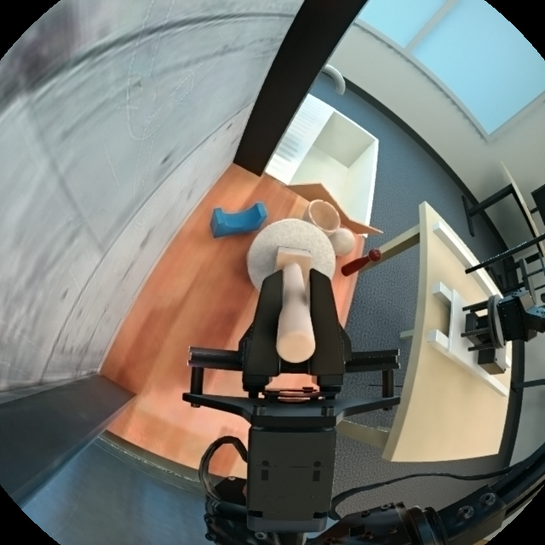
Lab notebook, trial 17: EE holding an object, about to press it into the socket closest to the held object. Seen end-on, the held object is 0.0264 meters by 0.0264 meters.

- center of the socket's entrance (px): (291, 264)
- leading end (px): (291, 262)
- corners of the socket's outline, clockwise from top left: (277, 245), (310, 250), (305, 282), (273, 277)
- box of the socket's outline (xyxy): [273, 245, 310, 282]
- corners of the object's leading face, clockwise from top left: (278, 246), (308, 250), (303, 279), (274, 274)
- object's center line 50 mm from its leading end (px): (293, 276)
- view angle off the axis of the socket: 12 deg
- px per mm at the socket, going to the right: 1.1
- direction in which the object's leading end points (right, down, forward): [0.05, -0.23, 0.97]
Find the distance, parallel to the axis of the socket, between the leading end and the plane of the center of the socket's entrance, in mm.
Unclear from nearly end-on: about 0 to 9 mm. A side view would settle it.
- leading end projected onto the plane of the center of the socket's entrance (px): (291, 262)
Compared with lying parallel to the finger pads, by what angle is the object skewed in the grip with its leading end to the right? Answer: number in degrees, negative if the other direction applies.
-1
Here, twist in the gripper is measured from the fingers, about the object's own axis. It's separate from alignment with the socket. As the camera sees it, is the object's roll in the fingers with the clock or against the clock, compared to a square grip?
with the clock
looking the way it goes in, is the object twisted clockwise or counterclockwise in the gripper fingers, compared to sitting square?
clockwise
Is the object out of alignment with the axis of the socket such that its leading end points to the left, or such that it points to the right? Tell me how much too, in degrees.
0 deg
